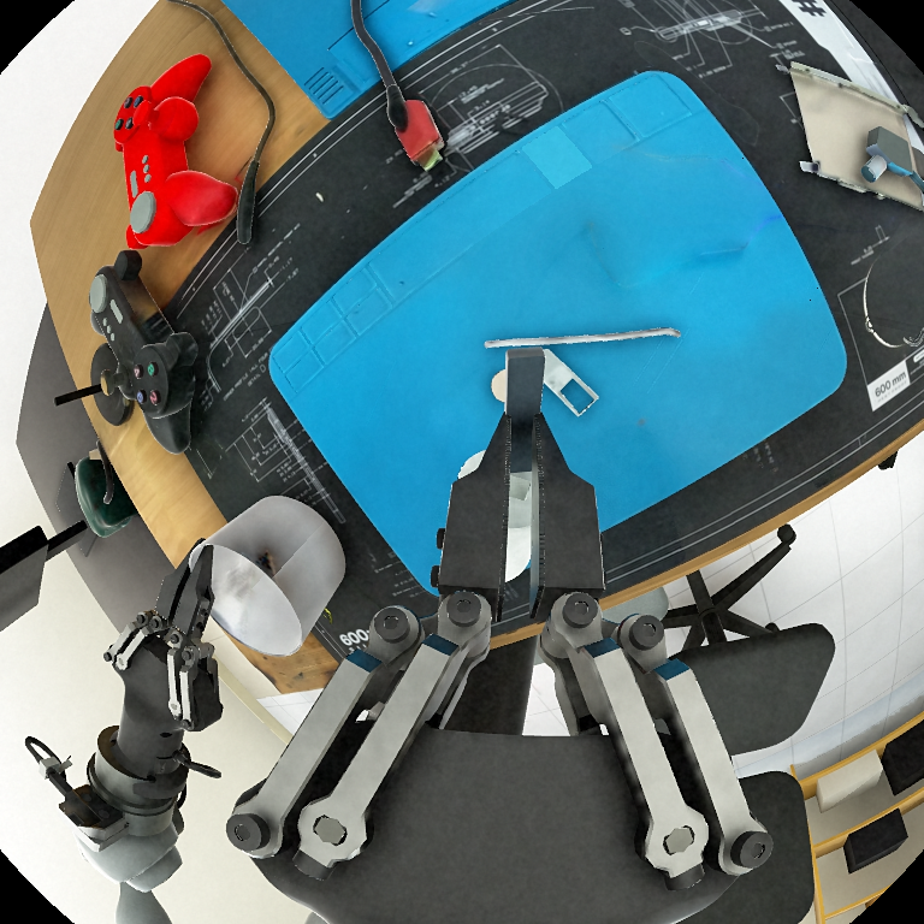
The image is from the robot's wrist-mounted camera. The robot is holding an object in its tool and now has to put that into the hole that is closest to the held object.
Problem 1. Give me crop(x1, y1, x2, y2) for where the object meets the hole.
crop(410, 390, 590, 570)
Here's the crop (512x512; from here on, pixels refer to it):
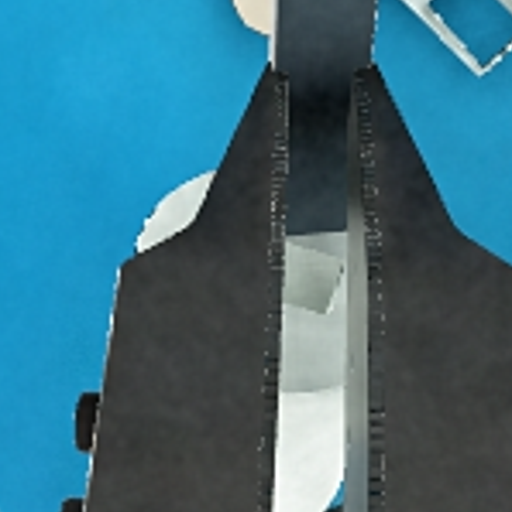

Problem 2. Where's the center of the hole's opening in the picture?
(278, 270)

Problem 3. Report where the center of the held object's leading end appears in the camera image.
(308, 222)

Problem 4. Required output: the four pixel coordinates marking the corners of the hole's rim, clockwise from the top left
(229, 225), (345, 259), (329, 316), (209, 280)

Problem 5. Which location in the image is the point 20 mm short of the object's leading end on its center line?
(315, 110)

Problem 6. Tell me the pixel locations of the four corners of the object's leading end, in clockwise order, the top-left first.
(263, 211), (347, 205), (353, 233), (267, 240)

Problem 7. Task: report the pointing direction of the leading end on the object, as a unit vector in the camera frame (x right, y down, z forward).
[0.06, 0.61, 0.79]

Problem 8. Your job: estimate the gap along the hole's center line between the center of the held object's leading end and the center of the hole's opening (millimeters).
6.0

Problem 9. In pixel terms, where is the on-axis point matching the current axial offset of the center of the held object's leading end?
(286, 240)

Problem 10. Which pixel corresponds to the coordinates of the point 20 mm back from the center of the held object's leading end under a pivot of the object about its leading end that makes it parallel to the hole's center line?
(339, 108)

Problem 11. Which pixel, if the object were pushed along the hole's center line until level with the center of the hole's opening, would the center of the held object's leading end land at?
(299, 251)

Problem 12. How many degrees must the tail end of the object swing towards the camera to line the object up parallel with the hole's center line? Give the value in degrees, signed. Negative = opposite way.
-3

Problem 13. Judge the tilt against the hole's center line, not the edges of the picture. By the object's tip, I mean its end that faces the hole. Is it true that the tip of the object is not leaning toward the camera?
Yes

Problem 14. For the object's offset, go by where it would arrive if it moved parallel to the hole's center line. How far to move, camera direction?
3.6 mm toward the camera.

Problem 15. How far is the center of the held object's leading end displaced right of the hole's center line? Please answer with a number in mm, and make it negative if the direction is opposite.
1.9

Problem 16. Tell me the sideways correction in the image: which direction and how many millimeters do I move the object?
Left, 1.9 mm

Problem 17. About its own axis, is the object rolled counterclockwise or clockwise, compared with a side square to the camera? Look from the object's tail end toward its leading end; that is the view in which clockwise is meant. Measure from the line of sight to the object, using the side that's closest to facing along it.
counterclockwise

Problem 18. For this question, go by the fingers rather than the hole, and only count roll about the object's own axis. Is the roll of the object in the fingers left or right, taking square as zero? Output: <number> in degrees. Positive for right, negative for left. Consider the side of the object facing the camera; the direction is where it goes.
8

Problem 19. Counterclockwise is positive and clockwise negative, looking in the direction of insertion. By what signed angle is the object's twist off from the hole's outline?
+21°

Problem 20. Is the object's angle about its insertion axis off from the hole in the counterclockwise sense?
Yes.

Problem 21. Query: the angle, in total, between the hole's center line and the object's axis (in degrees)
7
